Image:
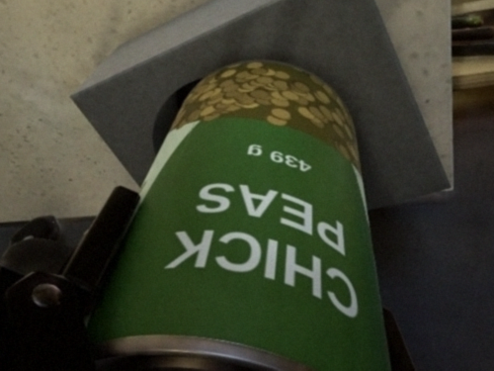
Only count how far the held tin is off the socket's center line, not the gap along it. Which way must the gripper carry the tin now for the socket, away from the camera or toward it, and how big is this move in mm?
Away from the camera, 12 mm.
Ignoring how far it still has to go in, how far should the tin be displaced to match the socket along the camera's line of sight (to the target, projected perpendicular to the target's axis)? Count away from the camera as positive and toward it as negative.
+12 mm
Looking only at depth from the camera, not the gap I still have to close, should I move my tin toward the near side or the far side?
Toward the far side.
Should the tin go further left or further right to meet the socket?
left
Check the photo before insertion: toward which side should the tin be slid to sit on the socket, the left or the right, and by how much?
The left, 11 mm
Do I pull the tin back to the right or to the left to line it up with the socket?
left
